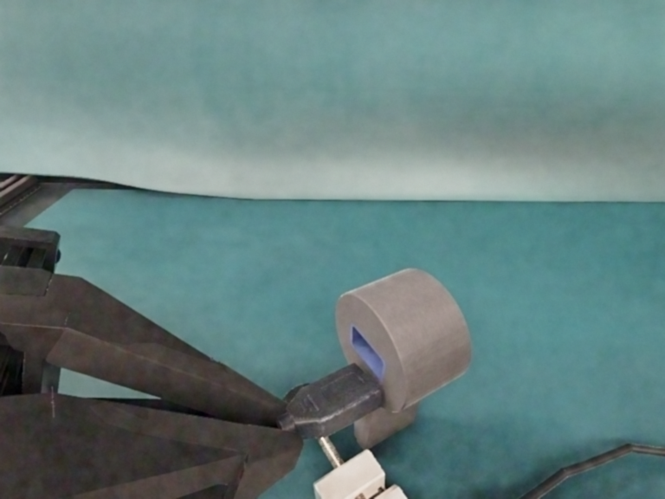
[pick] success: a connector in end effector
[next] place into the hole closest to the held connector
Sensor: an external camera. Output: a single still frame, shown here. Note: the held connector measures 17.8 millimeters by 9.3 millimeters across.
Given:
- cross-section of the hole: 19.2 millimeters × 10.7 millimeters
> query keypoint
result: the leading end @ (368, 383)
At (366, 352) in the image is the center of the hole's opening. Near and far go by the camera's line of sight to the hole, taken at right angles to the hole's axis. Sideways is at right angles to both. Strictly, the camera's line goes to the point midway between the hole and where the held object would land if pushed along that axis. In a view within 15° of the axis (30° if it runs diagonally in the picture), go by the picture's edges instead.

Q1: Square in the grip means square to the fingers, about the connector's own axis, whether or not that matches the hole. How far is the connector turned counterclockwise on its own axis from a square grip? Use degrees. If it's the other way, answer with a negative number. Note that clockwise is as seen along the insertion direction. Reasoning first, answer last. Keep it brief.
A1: Across its leading end, its midline runs from (355, 369) to (382, 398)
Square in the fingers, that would run from (355, 367) to (382, 400)
So it's rolled about 7° counterclockwise
Answer: 7

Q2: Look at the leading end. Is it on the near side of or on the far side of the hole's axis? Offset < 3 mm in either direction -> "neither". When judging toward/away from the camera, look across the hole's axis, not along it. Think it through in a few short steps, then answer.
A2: Leading end at (368, 383), hole at (366, 352)
Gap along the axis ≈ 2.2 mm
Pushed straight in, it lands at (373, 380)
Its miss has a component of 6.4 px to the far side
Scale that way ≈ 1.08 px/mm
Offset = 6.4 / 1.08 = 5.9 mm
Answer: far side

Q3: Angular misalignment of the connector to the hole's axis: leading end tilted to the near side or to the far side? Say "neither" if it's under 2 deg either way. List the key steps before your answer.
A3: Leading end at (368, 383)
30 mm back along its center line: (293, 422)
If it were straight, that would be at (293, 422)
The difference has a component of 0.3 px to the far side
At about 0.56 px/mm, that's 0.3 / 0.56 = 0.5 mm
Its rear end leans asin(0.5 / 30) = 1° that way, so its leading end points to the near side
Answer: neither

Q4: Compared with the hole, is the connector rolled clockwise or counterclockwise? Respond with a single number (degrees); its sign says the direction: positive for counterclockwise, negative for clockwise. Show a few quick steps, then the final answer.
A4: Across its leading end, its midline runs from (355, 369) to (382, 398)
Matched to the hole, that would run from (355, 366) to (382, 402)
So it's rolled about 13° counterclockwise
Answer: 13

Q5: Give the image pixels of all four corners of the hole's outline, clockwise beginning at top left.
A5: (352, 324), (383, 361), (381, 381), (351, 344)

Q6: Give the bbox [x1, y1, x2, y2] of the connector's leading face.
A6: [354, 360, 383, 408]

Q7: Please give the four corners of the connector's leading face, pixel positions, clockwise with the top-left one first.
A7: (354, 360), (381, 388), (383, 408), (356, 379)

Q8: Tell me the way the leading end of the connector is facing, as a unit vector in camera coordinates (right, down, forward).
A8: [0.87, -0.30, 0.40]

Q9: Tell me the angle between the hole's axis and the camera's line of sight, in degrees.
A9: 67
